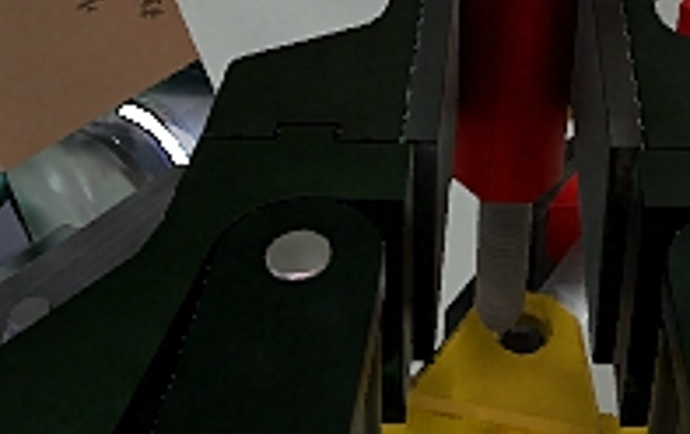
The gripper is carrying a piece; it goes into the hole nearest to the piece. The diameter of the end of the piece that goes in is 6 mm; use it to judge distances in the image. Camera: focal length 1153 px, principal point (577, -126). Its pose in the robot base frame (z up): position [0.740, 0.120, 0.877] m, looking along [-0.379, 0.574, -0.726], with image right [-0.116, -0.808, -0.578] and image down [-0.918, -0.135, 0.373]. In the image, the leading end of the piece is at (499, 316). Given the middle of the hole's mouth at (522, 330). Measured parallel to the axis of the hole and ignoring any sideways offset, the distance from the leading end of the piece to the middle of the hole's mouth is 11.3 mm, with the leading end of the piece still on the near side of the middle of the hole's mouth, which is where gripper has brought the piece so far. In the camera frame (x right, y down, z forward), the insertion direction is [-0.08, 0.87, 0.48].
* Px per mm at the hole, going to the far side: 6.3
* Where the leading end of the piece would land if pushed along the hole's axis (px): (494, 378)

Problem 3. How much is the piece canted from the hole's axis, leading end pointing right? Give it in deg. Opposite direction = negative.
+1
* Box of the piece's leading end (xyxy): [477, 297, 521, 335]
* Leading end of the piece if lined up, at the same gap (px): (528, 269)
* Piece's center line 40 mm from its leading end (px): (512, 64)

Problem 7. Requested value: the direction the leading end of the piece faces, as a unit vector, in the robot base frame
[-0.97, 0.24, -0.02]
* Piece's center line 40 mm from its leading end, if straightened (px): (518, 52)

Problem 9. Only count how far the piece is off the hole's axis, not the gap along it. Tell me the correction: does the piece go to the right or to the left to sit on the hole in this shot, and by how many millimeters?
To the right, 3.1 millimeters

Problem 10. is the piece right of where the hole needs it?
no

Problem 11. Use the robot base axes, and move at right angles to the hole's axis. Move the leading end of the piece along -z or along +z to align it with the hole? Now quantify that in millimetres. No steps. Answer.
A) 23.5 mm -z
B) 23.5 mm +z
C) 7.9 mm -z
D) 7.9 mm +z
C

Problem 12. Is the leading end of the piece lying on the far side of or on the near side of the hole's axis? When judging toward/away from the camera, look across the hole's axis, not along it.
Near side

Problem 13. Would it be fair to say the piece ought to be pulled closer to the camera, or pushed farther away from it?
pushed

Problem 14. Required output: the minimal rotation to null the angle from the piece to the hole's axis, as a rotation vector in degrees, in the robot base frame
[1, 3, 1]
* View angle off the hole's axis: 39 degrees

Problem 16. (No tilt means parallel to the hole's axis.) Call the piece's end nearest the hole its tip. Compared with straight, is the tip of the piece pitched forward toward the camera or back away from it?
The tip is pitched back away from the camera.

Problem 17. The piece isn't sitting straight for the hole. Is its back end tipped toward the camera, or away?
Toward

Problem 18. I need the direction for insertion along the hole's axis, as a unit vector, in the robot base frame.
[-0.97, 0.23, 0.02]
